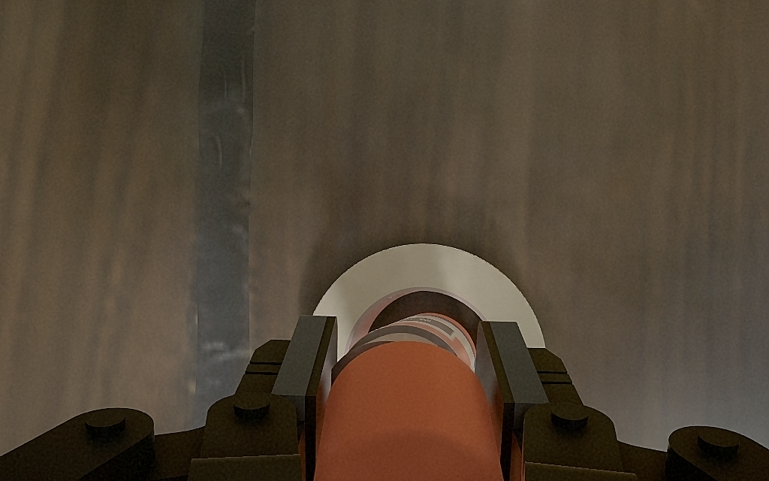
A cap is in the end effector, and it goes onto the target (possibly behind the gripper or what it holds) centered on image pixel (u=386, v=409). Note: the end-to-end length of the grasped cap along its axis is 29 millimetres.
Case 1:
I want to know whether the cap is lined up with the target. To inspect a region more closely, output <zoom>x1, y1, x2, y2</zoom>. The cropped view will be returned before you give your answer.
<zoom>270, 111, 640, 481</zoom>
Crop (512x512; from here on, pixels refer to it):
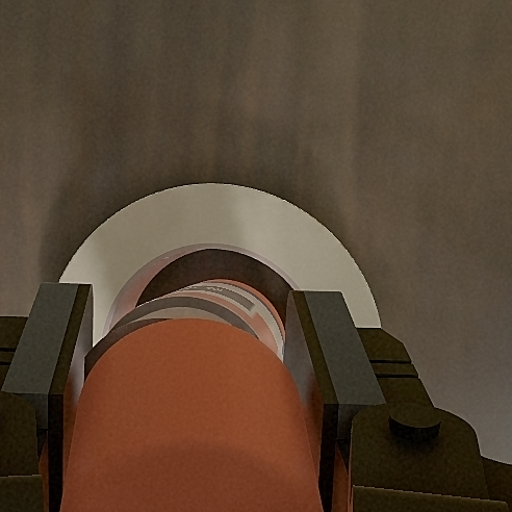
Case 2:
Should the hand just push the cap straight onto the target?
No. Swing the cap's rear end 6° to the left and 19° toward the top of the picture, pivoting on its leading end. Shift the cap 4.3 mm to the left. Then slide it straight on.
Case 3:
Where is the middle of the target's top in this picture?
[160, 413]
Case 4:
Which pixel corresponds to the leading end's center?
[189, 422]
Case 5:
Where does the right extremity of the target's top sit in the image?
[257, 415]
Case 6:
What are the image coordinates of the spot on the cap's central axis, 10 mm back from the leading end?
[190, 465]
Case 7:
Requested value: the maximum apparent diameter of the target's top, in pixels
194 px
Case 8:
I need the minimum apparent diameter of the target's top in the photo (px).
187 px
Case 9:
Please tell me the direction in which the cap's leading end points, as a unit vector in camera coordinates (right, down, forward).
[0.02, -0.27, 0.96]
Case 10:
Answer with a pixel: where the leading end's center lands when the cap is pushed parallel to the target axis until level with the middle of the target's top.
[194, 415]
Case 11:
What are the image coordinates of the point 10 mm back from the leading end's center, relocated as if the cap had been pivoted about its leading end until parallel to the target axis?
[180, 436]
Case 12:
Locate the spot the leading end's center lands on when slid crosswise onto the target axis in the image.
[154, 421]
